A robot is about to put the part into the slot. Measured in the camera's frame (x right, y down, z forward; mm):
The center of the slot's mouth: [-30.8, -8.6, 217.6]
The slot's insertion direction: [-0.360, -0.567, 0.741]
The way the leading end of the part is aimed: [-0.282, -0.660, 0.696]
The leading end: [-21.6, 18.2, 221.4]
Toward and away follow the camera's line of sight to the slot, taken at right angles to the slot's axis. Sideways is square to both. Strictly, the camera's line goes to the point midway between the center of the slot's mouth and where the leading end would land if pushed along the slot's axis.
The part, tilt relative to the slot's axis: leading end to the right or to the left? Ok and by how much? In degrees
Right, 5.9°
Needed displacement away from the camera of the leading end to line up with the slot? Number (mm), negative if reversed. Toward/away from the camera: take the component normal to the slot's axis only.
-24
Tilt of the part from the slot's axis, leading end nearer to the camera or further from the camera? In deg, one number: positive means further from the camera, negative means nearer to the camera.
-4.4
